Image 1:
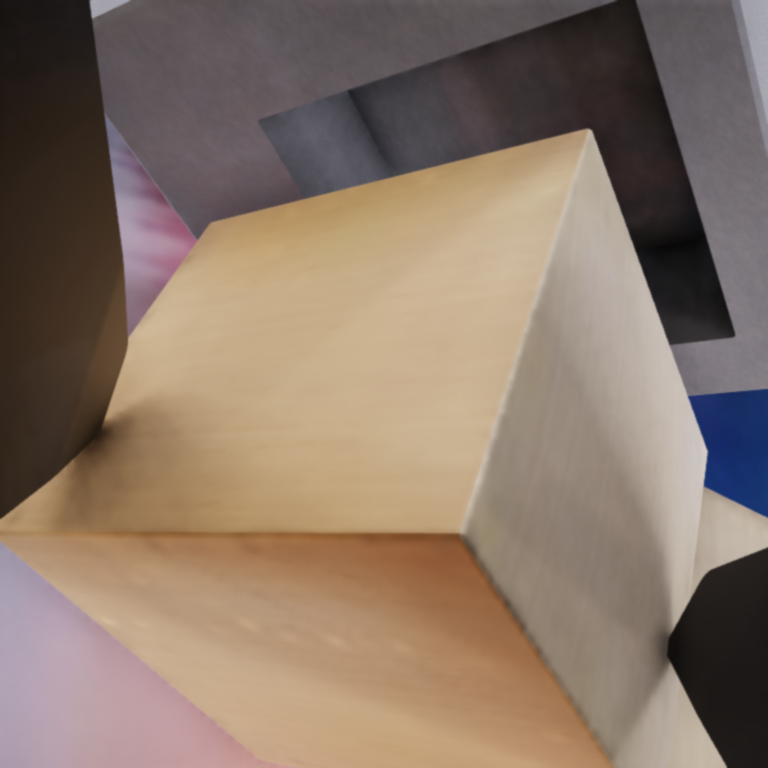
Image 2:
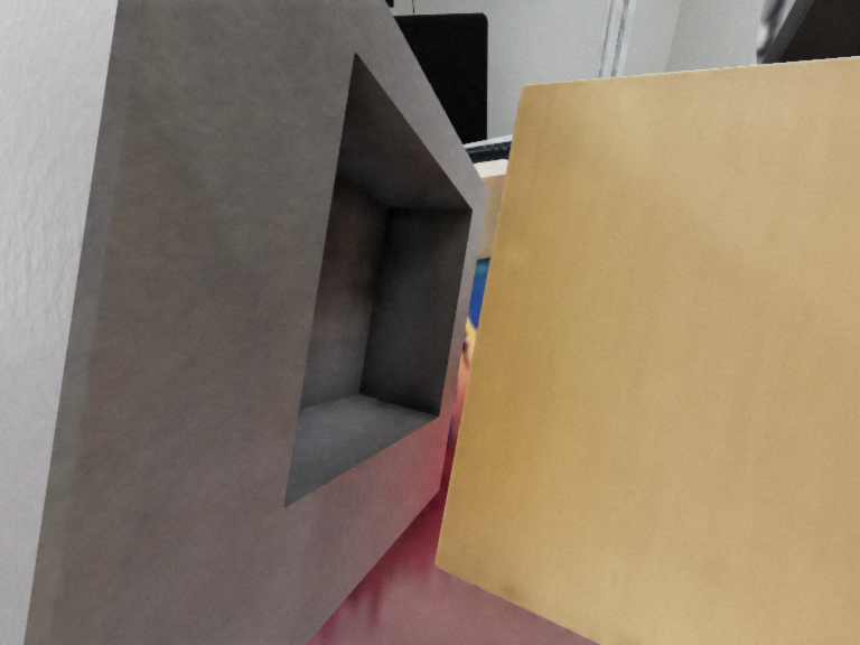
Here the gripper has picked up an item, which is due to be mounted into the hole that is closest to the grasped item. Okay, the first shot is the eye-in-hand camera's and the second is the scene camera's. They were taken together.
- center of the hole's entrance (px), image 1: (498, 229)
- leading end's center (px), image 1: (460, 337)
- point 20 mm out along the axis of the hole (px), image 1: (468, 312)
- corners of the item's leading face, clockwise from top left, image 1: (209, 221), (591, 125), (708, 451), (381, 465)
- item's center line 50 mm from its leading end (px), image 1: (347, 633)
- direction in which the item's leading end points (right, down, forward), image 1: [0.32, -0.72, 0.61]
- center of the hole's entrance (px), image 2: (413, 303)
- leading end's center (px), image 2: (512, 333)
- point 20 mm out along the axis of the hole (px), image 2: (507, 317)
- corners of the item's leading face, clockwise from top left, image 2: (521, 82), (548, 228), (508, 440), (432, 567)
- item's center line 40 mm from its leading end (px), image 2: (769, 380)
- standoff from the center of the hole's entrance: 21 mm
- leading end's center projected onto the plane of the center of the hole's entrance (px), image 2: (418, 317)
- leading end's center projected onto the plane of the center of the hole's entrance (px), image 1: (491, 250)
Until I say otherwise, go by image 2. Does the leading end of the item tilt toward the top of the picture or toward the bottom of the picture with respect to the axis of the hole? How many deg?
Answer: up, 1°
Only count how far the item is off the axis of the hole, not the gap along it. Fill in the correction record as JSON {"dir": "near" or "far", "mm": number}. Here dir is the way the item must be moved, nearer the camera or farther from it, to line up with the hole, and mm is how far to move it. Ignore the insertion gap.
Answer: {"dir": "near", "mm": 4}
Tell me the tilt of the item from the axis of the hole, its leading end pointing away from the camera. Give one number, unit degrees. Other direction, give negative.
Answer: 0
